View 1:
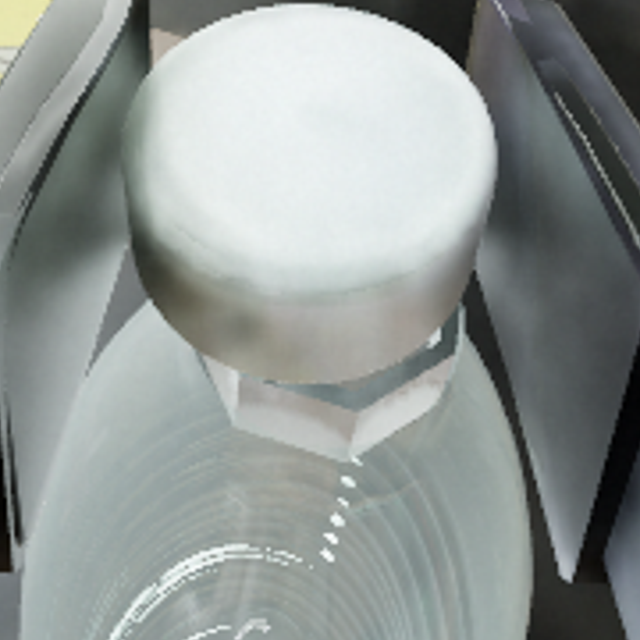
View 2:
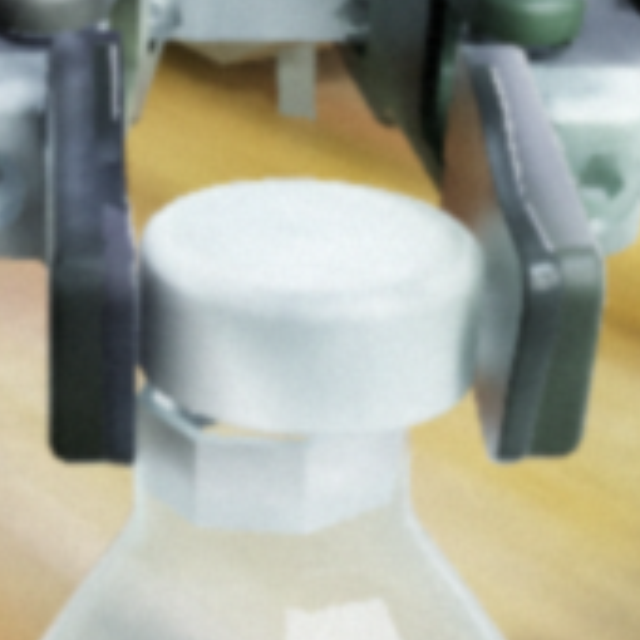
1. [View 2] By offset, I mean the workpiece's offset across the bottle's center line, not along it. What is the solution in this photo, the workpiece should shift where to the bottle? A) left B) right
A
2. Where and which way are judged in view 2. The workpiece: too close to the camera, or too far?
Too close
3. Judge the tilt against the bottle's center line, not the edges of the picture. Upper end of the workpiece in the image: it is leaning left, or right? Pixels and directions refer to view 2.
right
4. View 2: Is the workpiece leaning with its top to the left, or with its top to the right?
Top to the right
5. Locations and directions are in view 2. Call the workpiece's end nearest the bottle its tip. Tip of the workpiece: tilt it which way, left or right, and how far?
3° to the right
